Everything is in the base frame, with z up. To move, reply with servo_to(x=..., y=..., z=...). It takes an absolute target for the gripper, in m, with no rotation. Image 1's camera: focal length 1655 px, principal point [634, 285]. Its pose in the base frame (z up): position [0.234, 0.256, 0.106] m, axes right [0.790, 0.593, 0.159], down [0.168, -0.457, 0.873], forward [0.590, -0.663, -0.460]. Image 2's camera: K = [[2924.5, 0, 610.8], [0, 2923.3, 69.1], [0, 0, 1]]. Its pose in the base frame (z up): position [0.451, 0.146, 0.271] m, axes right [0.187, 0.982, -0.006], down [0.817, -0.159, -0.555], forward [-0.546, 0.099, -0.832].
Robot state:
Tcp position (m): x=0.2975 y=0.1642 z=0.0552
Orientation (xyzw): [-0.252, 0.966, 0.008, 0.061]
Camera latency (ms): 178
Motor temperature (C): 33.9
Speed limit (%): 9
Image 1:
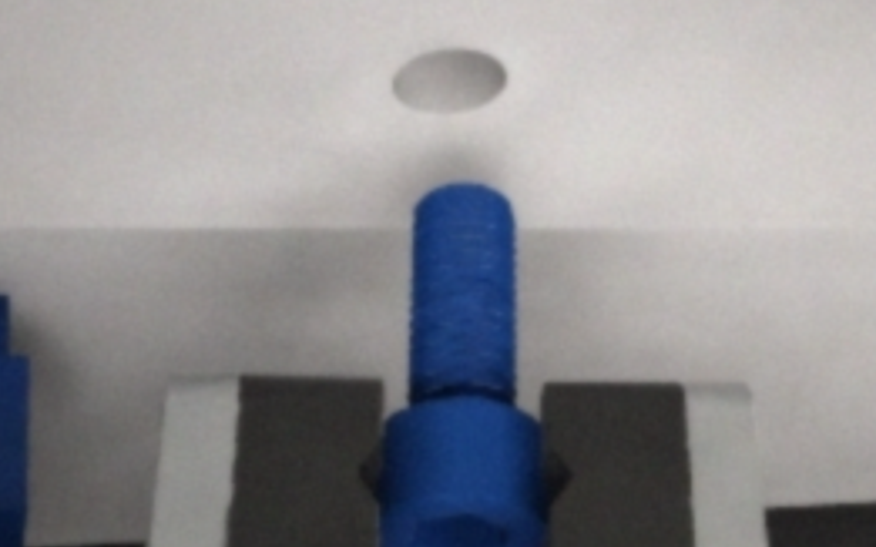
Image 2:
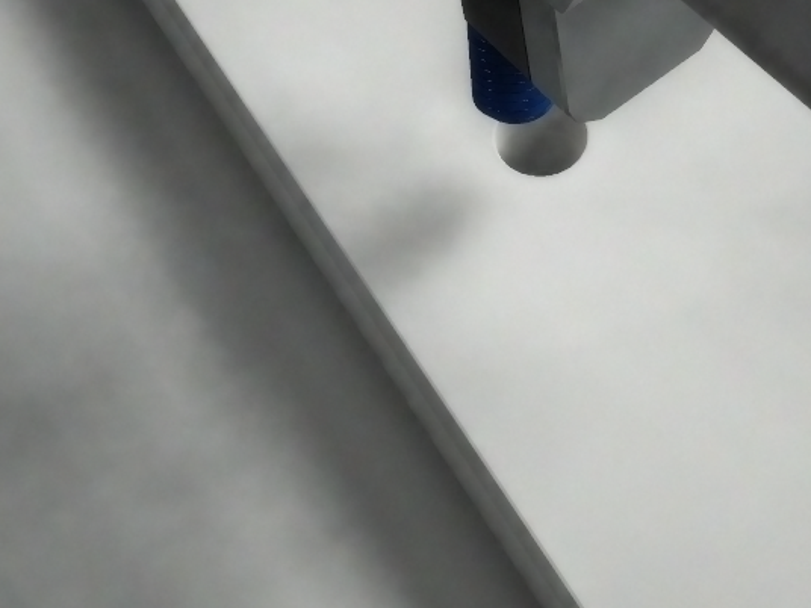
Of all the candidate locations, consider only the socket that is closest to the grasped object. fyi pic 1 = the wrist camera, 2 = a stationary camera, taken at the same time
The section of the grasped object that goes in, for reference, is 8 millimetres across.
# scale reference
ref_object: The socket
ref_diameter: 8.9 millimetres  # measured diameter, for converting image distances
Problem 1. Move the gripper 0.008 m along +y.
servo_to(x=0.2975, y=0.1722, z=0.0552)
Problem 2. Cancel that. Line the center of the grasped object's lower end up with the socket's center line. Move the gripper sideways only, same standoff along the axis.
servo_to(x=0.2959, y=0.1667, z=0.0552)
